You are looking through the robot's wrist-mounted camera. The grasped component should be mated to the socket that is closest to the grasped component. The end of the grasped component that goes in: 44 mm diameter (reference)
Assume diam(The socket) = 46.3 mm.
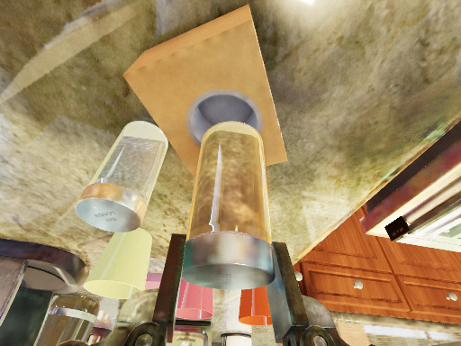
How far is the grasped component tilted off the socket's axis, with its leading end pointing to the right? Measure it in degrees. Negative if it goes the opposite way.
0
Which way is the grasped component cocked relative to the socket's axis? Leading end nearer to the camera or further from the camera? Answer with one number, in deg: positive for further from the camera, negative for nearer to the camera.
-5
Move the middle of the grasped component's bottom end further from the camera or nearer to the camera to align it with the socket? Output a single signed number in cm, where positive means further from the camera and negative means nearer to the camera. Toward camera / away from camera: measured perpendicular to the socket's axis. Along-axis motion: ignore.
-1.2
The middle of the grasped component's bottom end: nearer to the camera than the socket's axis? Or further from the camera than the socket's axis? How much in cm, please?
further, 1.2 cm
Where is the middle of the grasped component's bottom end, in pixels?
(232, 143)
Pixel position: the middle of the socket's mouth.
(224, 125)
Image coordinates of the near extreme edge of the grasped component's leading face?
(234, 119)
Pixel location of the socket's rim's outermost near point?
(225, 94)
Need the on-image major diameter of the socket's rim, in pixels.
67 px
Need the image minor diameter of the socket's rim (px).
57 px
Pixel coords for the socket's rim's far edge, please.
(223, 151)
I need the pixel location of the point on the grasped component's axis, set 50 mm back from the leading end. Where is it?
(230, 202)
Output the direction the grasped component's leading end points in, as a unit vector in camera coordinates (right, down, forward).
[0.03, -0.77, 0.64]
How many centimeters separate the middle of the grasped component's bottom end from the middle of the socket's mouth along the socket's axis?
0.4 cm
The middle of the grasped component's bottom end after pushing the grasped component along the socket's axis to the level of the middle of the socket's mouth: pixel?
(232, 140)
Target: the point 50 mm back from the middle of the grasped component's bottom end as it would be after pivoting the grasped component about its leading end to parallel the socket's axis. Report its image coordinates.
(230, 198)
